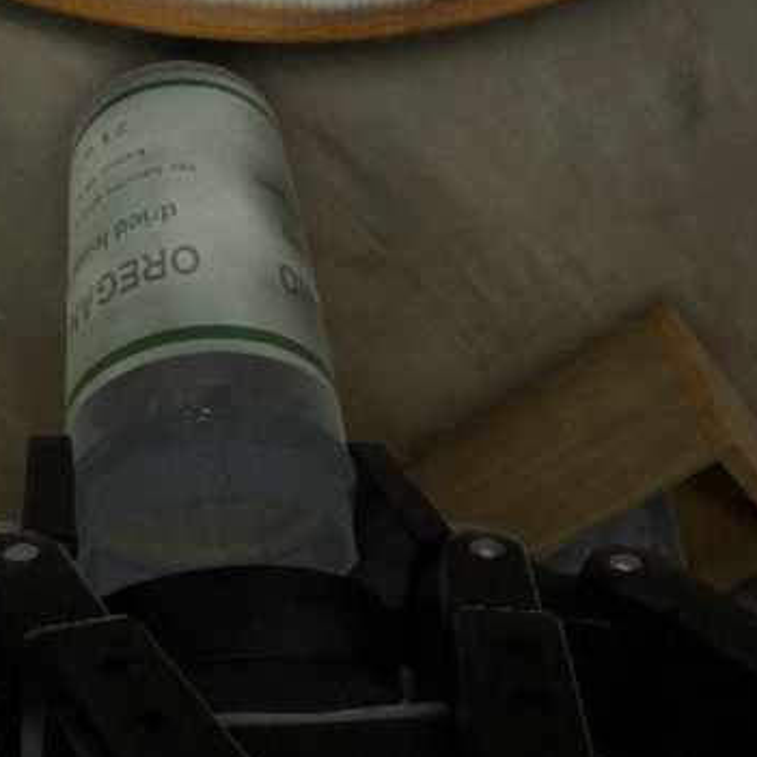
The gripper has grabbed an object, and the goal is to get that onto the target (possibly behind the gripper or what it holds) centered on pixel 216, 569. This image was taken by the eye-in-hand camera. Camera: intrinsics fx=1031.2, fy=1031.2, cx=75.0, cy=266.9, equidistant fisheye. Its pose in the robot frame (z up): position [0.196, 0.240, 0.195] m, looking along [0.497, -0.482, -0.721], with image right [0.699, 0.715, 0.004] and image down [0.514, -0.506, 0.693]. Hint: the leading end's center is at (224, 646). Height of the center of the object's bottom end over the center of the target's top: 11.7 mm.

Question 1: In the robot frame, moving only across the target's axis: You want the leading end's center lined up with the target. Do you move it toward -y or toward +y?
+y

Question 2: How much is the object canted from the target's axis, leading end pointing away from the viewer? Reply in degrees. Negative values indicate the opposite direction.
0

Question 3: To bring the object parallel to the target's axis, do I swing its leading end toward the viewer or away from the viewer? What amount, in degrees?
0°

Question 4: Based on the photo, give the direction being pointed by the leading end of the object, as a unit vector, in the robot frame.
[0.00, 0.00, -1.00]

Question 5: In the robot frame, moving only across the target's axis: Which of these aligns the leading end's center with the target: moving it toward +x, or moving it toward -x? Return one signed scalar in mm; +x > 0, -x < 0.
-2.5

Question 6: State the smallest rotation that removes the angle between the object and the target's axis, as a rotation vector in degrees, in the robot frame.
[0, 0, 0]

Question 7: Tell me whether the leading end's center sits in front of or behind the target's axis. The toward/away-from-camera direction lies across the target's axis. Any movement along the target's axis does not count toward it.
behind

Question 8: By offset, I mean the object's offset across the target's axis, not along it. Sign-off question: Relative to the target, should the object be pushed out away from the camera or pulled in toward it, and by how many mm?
In toward the camera, 3.0 mm

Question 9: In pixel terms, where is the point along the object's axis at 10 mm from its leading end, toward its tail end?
(229, 707)

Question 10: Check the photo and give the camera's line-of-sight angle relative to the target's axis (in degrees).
61

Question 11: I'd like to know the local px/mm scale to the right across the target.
6.6

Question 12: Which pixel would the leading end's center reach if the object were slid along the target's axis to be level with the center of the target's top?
(218, 578)

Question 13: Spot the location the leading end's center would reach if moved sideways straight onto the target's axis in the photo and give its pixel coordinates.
(222, 638)

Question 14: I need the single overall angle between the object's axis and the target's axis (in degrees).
0
